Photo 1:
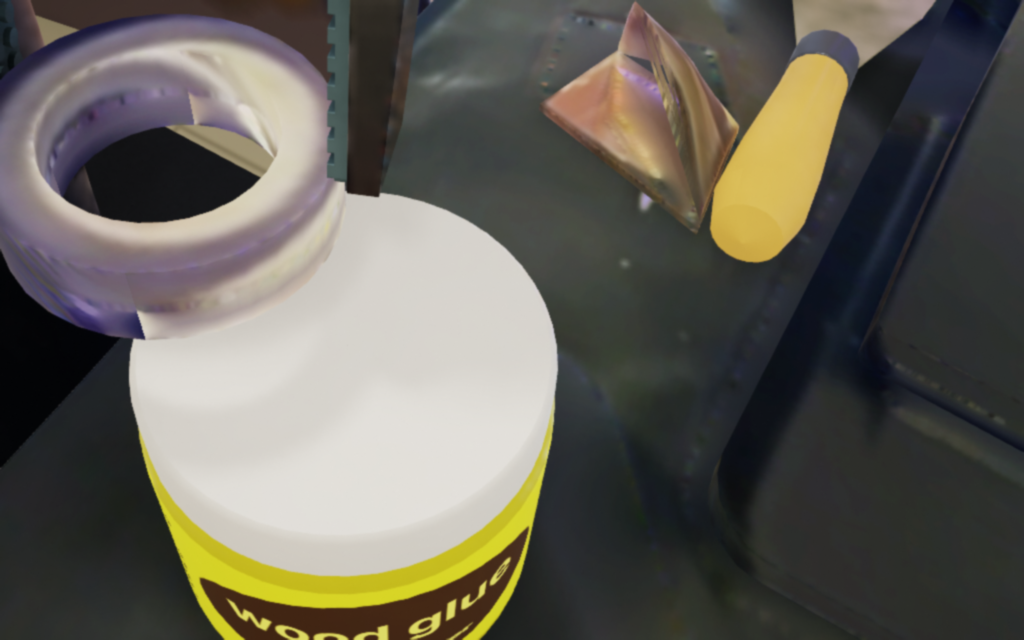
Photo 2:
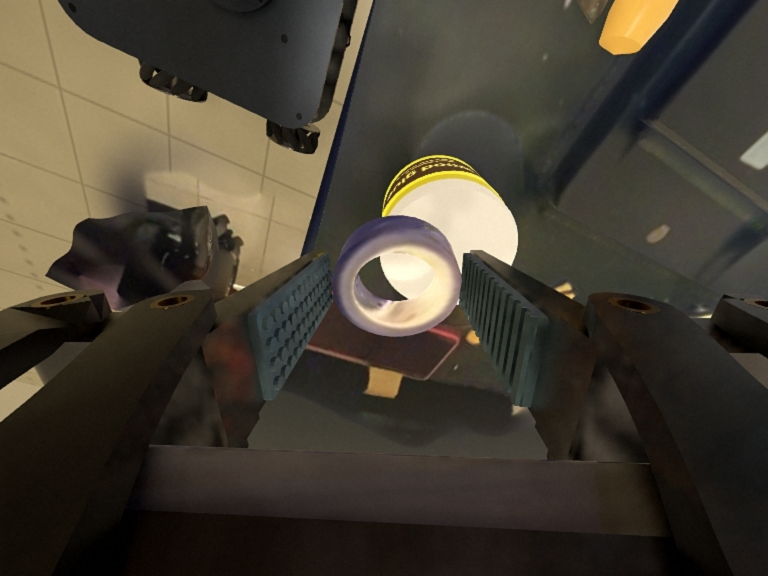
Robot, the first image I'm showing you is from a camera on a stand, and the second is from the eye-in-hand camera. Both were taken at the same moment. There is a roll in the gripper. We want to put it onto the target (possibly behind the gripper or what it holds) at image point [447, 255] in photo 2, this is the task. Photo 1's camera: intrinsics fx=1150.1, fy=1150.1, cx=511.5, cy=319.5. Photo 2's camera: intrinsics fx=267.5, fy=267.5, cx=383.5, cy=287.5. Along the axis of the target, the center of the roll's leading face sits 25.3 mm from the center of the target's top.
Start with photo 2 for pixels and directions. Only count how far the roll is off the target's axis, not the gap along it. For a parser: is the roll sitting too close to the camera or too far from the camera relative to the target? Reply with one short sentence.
It is too close to the camera.
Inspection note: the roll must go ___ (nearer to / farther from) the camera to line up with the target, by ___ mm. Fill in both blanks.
Farther from, 11 mm
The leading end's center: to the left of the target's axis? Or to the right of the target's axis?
Left
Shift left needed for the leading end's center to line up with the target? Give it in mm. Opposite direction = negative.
-26
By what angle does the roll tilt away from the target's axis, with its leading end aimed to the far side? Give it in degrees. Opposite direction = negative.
0
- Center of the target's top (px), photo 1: x=347, y=345
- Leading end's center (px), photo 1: x=177, y=205
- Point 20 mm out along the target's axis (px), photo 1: x=343, y=277
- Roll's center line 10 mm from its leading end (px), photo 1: x=167, y=162
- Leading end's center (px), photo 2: x=396, y=270
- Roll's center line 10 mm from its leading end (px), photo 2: x=396, y=282
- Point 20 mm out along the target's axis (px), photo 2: x=453, y=275
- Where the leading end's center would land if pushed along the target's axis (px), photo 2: x=396, y=245
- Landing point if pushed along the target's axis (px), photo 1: x=199, y=297
